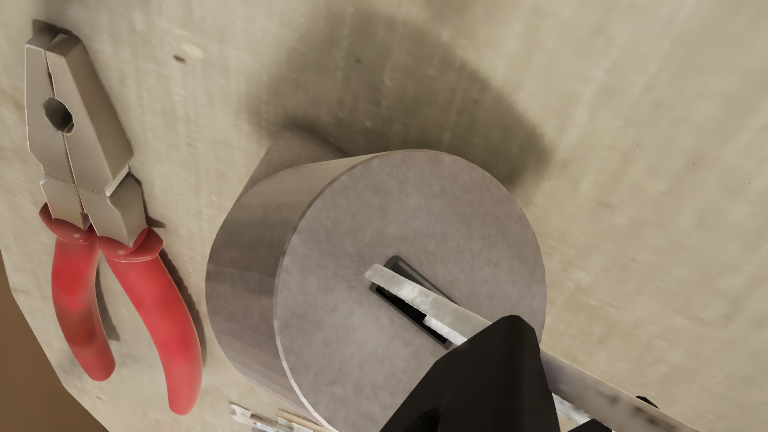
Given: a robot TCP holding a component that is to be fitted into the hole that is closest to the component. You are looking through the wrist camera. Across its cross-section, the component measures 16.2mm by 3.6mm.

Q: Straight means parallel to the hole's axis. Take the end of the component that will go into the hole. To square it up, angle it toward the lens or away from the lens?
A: Toward the lens
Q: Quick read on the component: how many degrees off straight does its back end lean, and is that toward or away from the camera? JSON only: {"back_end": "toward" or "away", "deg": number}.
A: {"back_end": "toward", "deg": 11}
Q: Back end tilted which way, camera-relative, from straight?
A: Toward the camera.
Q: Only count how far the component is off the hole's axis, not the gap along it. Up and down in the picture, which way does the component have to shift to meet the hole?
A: Down
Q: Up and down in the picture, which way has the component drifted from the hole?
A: Up
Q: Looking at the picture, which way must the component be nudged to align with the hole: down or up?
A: Down
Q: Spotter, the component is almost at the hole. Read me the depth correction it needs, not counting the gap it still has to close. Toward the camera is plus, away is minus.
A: -11.2 mm
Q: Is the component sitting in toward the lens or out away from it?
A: in
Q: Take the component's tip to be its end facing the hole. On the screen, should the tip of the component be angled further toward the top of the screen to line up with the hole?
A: No
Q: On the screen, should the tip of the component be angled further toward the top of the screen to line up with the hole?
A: No
